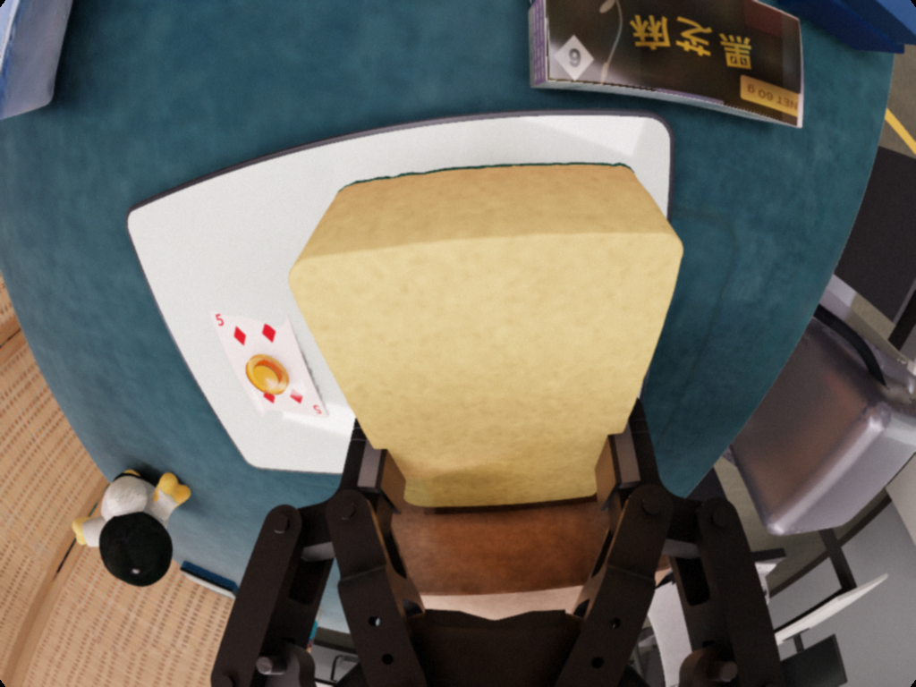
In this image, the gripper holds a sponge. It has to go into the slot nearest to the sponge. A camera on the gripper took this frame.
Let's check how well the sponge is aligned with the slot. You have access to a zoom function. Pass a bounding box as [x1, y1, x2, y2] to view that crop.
[230, 167, 750, 687]
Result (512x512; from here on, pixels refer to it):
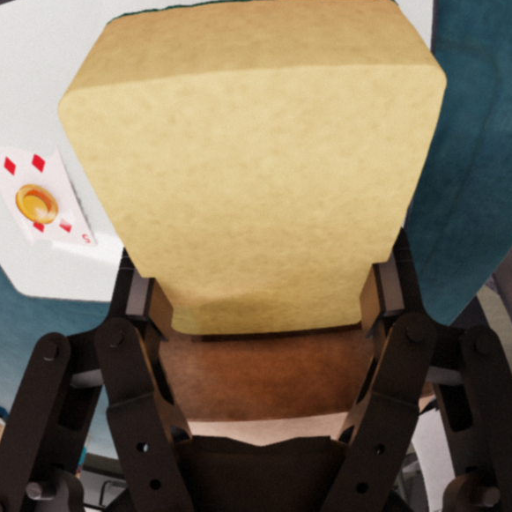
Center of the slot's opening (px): (283, 305)
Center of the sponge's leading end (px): (268, 298)
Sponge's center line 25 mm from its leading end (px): (267, 268)
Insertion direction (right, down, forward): [0.11, 0.82, 0.56]
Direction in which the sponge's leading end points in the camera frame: [0.12, 0.68, 0.73]
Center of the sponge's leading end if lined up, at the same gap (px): (283, 297)
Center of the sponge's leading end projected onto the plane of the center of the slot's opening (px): (269, 306)

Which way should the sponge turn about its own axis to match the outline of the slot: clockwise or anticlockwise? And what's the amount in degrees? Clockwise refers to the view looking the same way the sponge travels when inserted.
1 degree anticlockwise

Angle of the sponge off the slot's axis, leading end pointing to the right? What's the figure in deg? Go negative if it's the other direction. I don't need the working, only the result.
0

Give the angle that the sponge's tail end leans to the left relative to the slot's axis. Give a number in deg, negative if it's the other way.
0

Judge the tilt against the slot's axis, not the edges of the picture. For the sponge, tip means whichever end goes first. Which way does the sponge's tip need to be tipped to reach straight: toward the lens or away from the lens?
Toward the lens, by 13°.

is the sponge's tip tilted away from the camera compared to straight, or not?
yes

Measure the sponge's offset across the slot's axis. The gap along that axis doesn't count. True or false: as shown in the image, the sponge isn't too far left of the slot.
False

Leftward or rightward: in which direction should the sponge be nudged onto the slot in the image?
Rightward

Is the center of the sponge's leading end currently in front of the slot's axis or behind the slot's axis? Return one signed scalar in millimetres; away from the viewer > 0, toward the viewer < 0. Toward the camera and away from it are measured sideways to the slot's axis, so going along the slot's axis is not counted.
0
